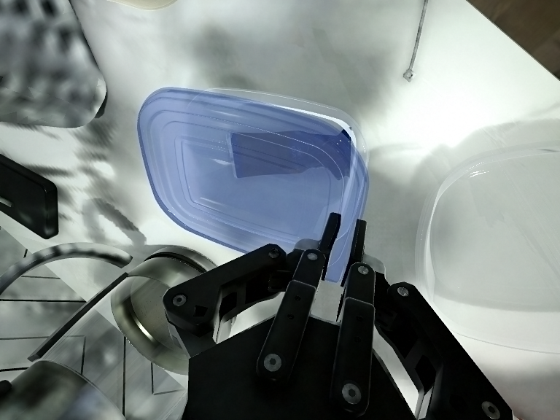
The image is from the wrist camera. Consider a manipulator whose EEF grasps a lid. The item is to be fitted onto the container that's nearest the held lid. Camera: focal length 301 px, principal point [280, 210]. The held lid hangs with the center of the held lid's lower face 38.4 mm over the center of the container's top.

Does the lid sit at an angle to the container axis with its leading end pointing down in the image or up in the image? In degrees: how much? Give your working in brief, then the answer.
Leading end at [242, 187]
10 mm back along its center line: [235, 195]
If it were straight, that would be at [235, 192]
The difference has a component of 3.2 px down in the image
At about 1.43 px/mm, that's 3.2 / 1.43 = 2.2 mm
Its tail end leans asin(2.2 / 10) = 13° that way, so its leading end points up in the image
Answer: up, 13°
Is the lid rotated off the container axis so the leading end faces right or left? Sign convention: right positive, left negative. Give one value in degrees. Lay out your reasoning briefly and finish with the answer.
Leading end at [242, 187]
10 mm back along its center line: [235, 195]
If it were straight, that would be at [235, 192]
The difference has a component of 0.7 px left
At about 1.37 px/mm, that's 0.7 / 1.37 = 0.5 mm
Its tail end leans asin(0.5 / 10) = 3° that way, so its leading end points right
Answer: +3
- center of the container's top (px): [262, 172]
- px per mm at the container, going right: 1.2
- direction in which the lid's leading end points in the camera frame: [0.38, -0.57, 0.73]
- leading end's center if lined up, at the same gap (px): [240, 187]
